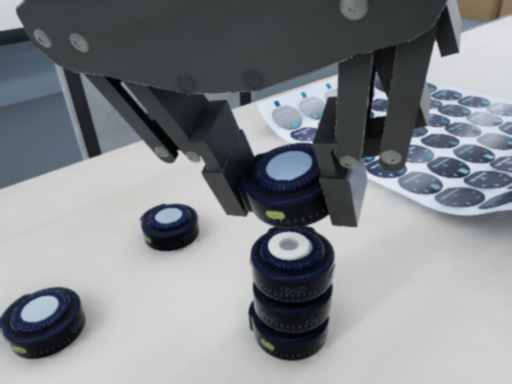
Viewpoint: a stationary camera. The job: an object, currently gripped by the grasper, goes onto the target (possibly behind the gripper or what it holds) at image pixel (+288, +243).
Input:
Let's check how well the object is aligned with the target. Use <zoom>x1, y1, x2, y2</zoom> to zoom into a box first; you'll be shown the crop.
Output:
<zoom>200, 120, 390, 310</zoom>
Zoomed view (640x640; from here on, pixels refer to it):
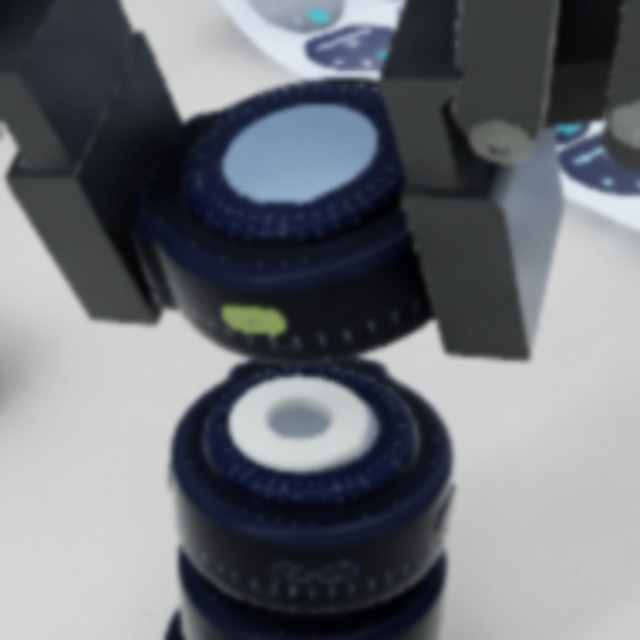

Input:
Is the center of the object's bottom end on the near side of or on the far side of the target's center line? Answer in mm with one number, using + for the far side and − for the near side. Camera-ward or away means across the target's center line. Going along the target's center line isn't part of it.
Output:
-1.4

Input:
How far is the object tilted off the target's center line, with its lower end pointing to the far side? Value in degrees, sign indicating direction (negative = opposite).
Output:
+9

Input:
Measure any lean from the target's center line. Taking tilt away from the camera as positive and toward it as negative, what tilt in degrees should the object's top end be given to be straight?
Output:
+9°
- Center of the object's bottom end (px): (316, 253)
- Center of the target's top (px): (298, 416)
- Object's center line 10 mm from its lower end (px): (294, 169)
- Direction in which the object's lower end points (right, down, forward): [0.25, 0.75, 0.62]
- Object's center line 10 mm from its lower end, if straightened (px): (315, 158)
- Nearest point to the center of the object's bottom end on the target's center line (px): (295, 245)
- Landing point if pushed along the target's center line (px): (318, 424)
